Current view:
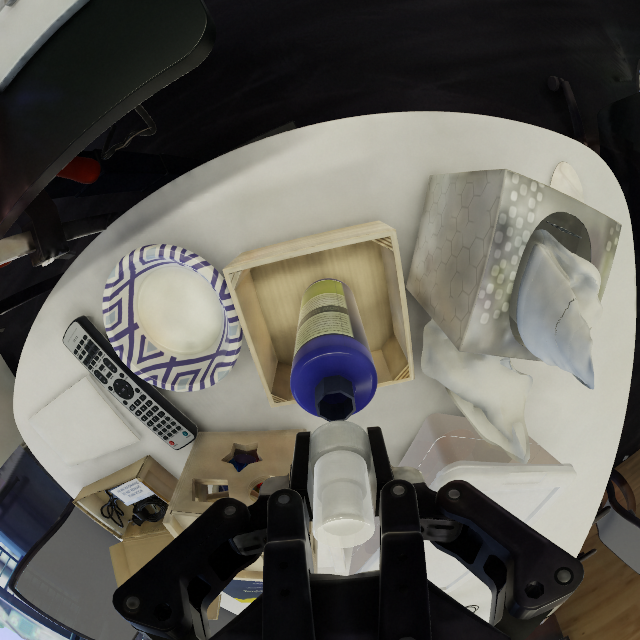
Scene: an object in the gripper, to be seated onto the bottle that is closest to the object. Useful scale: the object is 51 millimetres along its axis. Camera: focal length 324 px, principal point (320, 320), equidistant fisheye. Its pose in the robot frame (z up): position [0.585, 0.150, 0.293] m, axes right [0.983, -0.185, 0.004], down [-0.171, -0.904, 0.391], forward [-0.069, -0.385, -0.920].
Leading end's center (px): (339, 443)
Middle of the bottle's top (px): (335, 407)
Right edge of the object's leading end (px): (368, 441)
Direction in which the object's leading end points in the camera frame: [0.01, -0.32, 0.95]
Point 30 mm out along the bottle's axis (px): (338, 447)
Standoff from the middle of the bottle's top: 24 mm
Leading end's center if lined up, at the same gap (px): (338, 439)
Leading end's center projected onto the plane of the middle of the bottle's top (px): (336, 411)
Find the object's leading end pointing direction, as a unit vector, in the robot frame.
[0.00, -0.07, -1.00]
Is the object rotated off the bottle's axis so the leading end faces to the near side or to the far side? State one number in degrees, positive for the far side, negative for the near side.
4.2
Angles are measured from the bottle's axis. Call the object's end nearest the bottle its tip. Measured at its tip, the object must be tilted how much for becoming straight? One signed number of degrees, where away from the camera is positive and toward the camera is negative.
-4.2°
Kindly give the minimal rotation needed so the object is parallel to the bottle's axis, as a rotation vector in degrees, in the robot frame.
[4, 0, 0]
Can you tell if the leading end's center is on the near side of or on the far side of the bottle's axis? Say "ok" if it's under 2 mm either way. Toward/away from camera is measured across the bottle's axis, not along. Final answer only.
Far side
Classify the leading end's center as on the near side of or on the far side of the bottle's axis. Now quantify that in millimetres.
Far side, 3 mm
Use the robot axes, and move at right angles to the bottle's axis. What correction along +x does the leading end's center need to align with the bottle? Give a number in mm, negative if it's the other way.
0
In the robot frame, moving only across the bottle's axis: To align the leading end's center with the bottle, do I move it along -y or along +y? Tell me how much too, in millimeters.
+y, 3 mm
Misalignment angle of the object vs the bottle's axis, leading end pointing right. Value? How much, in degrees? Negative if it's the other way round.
0.6
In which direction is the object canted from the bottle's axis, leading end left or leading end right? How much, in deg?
Right, 0.6°
